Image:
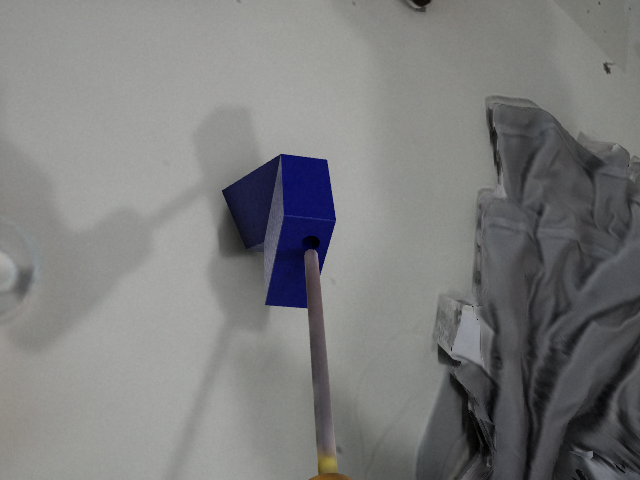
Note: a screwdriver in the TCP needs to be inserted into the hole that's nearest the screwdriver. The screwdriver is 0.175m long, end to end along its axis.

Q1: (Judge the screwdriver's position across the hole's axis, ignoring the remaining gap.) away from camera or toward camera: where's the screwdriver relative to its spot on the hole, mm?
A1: away from camera, 3.2 mm
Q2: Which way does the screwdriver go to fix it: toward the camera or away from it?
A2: Toward the camera, 3.2 mm.
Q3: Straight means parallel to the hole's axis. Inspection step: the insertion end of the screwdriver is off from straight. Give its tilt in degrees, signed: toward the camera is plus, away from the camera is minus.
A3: -6°
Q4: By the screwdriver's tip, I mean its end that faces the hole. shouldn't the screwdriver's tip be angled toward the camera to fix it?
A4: yes
